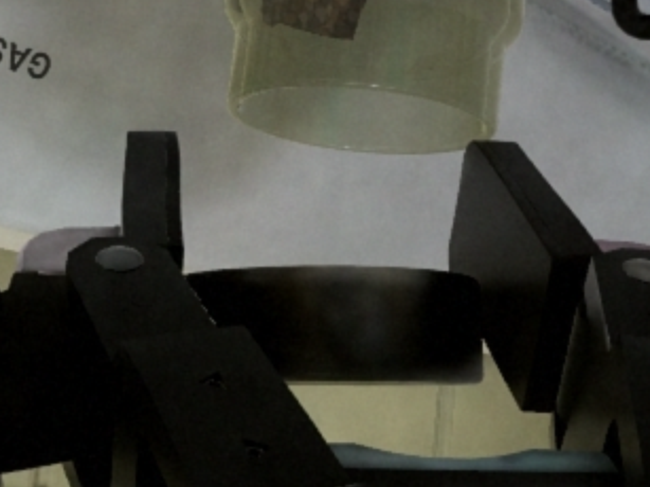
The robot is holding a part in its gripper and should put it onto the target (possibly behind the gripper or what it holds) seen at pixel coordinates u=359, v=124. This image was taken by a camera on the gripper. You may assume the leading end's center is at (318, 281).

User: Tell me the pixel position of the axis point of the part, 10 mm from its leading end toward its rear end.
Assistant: (319, 353)
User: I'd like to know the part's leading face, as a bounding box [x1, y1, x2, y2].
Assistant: [163, 264, 479, 295]
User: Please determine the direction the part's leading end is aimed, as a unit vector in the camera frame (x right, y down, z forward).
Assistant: [0.01, -0.98, 0.18]
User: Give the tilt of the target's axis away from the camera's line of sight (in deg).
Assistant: 76
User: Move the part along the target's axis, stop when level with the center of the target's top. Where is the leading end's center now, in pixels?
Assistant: (336, 122)
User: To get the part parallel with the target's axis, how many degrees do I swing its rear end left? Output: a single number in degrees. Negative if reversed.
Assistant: 7
